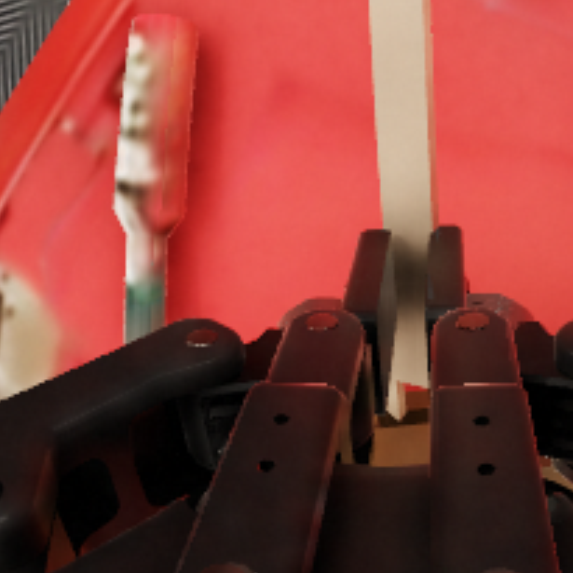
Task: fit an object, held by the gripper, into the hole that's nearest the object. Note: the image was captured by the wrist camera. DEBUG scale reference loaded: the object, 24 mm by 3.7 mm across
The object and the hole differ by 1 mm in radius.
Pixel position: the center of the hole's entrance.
[429, 415]

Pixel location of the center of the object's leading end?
[424, 421]

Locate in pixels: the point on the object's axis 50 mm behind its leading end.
[411, 240]

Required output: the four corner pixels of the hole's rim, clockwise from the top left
[376, 413], [482, 401], [483, 416], [375, 428]

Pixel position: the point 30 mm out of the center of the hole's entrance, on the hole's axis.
[403, 319]

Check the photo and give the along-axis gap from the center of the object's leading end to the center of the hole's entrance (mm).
1.1 mm

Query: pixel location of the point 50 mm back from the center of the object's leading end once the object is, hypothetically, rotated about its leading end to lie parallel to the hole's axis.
[378, 247]

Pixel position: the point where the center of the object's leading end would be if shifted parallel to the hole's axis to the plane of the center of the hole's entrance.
[425, 424]

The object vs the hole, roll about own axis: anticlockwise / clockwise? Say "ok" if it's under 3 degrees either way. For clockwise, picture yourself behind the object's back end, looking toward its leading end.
Clockwise

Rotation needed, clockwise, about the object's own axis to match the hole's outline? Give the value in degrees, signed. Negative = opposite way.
-21

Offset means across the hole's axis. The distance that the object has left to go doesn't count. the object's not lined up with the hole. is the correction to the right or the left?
to the right

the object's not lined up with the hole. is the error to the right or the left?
to the left

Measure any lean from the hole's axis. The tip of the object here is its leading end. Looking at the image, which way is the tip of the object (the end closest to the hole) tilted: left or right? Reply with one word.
left

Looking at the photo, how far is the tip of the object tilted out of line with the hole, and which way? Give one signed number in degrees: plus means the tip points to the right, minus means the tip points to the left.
-8°

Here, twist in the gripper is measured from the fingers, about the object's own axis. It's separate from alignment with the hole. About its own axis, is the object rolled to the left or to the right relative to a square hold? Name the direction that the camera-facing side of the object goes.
Left

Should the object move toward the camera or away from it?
away

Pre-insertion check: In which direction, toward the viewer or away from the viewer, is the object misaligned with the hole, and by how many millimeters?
Toward the viewer, 3.0 mm
